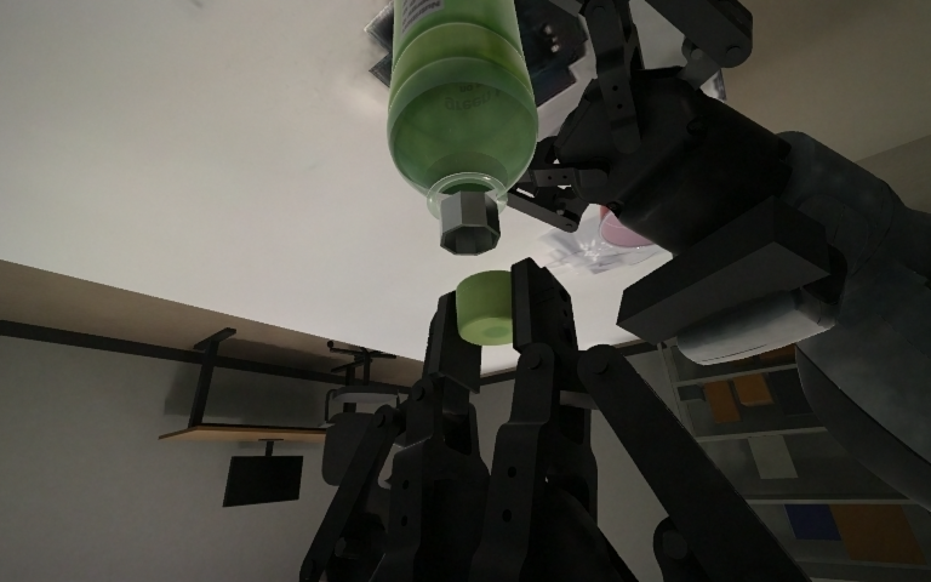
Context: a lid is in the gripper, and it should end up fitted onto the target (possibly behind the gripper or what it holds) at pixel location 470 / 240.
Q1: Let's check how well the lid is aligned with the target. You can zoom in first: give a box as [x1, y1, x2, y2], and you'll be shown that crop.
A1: [420, 180, 580, 340]
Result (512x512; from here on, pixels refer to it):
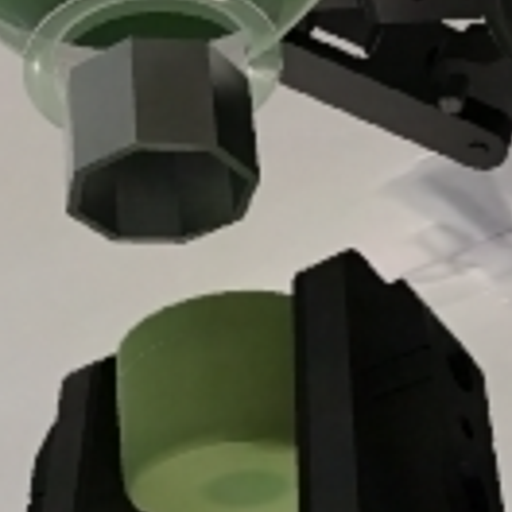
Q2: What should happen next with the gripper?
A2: Tilt the lid's tail end 5 degrees to the far side, pivoting on its leading end. Shift the lid 7.2 mm left and 11.6 mm to the near side. Then slide it straight on.
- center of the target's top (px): (161, 196)
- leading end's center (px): (234, 355)
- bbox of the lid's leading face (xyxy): [116, 290, 352, 409]
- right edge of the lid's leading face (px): (353, 345)
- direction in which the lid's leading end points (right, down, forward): [-0.04, -0.86, 0.50]
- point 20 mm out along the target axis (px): (172, 346)
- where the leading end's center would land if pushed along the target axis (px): (223, 239)
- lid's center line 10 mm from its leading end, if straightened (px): (241, 430)
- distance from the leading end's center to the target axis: 13.7 mm
